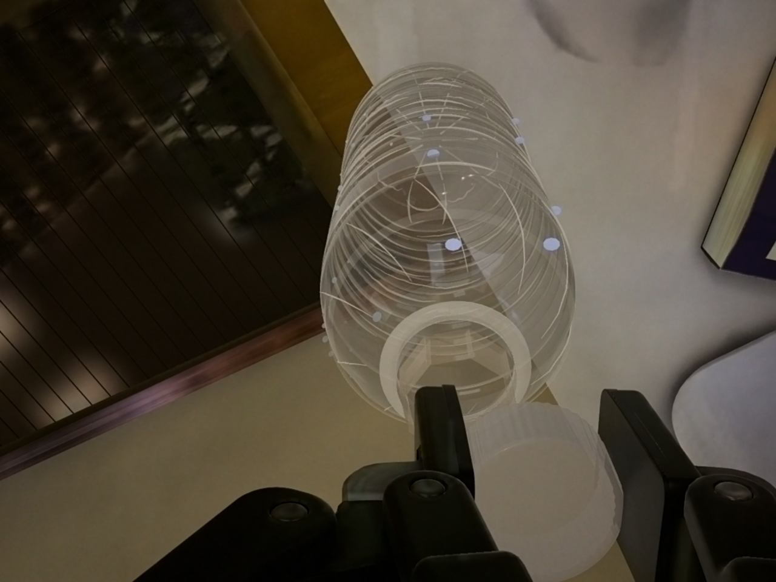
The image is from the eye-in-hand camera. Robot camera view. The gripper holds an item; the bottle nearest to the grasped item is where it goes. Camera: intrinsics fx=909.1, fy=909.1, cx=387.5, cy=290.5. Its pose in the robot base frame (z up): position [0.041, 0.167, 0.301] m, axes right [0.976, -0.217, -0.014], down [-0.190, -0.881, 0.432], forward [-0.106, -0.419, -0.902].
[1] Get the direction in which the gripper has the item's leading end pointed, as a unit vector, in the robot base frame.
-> [-0.04, -0.13, -0.99]
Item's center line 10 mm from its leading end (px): (536, 503)
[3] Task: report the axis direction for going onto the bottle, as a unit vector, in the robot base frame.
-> [0.00, 0.00, -1.00]
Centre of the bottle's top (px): (458, 403)
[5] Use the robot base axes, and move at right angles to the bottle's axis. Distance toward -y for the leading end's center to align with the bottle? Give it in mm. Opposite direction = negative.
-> -5.3
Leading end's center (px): (528, 474)
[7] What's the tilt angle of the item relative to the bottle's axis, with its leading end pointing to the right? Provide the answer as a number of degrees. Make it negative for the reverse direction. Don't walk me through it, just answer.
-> -2
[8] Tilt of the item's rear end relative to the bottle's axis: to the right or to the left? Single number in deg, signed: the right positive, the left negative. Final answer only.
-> +2
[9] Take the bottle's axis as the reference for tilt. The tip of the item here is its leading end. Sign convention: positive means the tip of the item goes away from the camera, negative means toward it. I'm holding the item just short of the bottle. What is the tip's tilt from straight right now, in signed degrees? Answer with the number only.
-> 7
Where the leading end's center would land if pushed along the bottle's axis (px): (516, 416)
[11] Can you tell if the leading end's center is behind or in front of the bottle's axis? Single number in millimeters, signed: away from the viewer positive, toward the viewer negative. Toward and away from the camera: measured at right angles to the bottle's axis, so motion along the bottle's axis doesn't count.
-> +4.9
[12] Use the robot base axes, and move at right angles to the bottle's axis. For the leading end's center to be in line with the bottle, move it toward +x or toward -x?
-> -x
